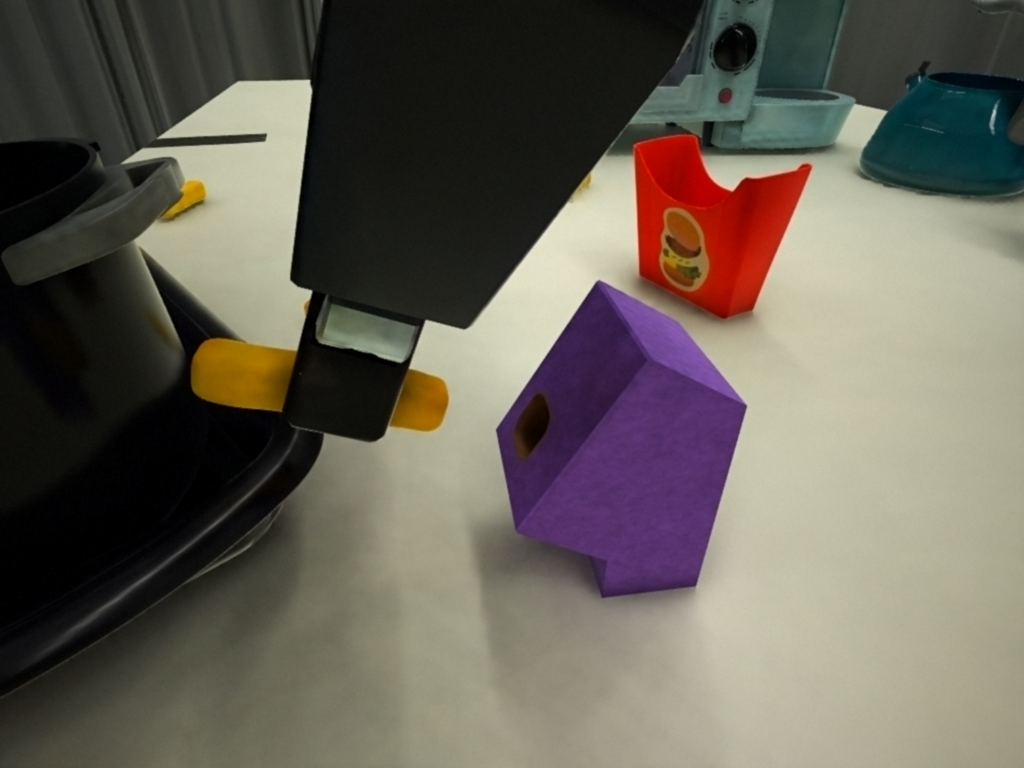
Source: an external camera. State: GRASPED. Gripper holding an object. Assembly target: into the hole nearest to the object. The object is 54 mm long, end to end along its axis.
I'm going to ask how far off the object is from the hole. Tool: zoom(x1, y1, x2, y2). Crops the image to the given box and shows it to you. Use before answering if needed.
zoom(180, 180, 620, 620)
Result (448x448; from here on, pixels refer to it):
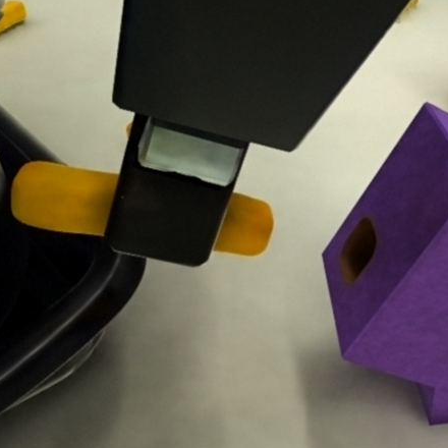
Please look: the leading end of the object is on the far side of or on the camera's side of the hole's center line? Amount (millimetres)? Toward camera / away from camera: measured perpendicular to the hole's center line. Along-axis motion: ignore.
far side, 4.1 mm
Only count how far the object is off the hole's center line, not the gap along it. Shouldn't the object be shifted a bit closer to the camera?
Yes
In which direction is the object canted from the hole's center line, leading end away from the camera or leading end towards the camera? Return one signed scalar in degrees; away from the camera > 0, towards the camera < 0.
-8
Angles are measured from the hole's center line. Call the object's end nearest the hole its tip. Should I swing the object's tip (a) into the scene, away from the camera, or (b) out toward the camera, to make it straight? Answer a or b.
a
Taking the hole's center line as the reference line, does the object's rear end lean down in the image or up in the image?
down
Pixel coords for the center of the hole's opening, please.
[357, 249]
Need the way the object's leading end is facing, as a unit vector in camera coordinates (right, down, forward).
[0.95, 0.16, 0.26]
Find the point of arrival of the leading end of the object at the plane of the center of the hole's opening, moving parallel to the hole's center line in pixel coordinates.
[346, 258]
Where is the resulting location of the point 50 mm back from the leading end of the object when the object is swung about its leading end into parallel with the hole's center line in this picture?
[45, 143]
